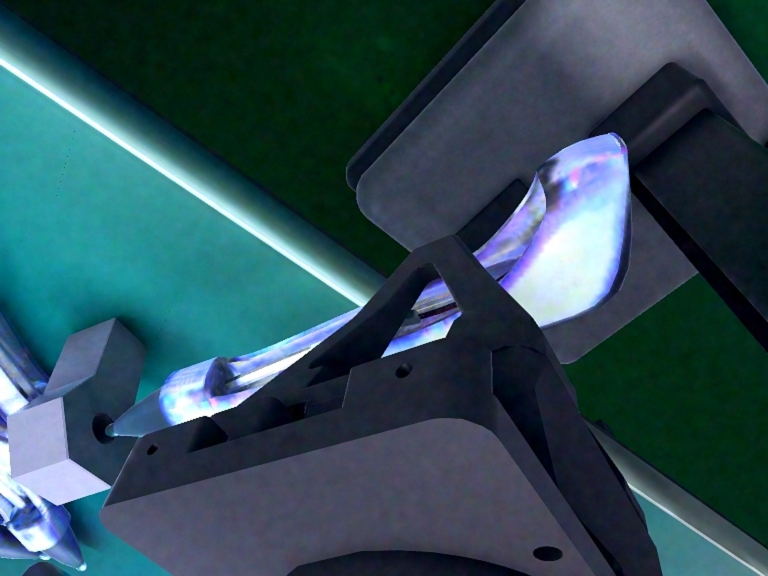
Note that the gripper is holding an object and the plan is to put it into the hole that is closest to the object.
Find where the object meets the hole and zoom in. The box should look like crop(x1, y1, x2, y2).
crop(60, 380, 180, 500)
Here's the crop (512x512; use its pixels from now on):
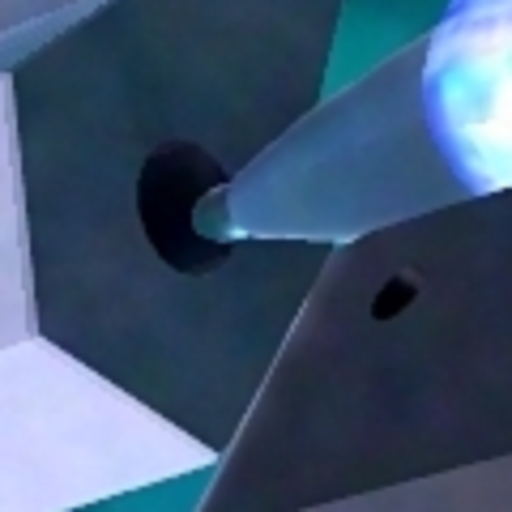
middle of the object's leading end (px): (204, 221)
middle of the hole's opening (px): (188, 207)
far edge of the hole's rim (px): (233, 191)
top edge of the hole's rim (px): (167, 139)
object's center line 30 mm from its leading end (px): (486, 111)
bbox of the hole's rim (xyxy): [137, 139, 237, 275]
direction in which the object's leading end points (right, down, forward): [-0.87, 0.36, 0.33]

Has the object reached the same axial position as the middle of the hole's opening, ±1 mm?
yes
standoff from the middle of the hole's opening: 1.0 mm

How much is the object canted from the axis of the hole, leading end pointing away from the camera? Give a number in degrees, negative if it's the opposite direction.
+8

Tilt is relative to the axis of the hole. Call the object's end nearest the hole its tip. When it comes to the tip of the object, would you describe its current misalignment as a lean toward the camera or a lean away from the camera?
Away

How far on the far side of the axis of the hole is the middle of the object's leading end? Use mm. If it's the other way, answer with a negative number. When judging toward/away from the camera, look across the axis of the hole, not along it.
+0.1

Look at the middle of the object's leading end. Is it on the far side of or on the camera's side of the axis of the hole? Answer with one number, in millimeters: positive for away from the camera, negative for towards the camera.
+0.1
